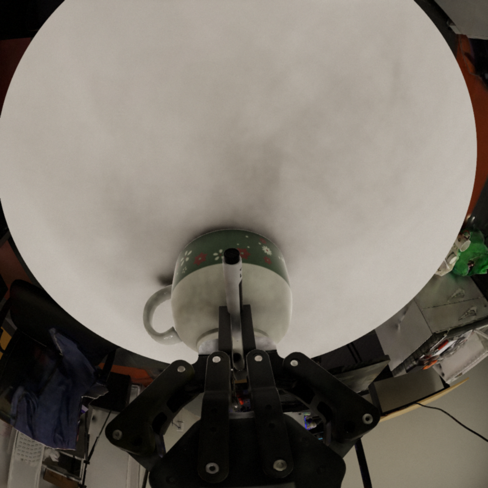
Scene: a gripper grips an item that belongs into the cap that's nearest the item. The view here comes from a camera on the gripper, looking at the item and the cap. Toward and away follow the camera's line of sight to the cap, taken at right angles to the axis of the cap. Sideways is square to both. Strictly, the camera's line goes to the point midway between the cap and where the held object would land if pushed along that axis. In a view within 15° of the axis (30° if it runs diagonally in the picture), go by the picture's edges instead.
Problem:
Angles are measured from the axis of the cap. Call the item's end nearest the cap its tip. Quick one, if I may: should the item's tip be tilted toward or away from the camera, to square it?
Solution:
Toward

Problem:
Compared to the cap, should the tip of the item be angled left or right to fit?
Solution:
Right.

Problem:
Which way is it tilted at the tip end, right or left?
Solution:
left
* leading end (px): [237, 341]
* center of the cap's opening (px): [235, 357]
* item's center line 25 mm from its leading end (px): [236, 324]
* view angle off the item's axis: 28°
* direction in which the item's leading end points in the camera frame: [0.01, 0.77, 0.63]
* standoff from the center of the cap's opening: 26.7 mm
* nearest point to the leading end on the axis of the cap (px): [228, 344]
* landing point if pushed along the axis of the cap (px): [243, 354]
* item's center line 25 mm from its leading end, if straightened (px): [230, 324]
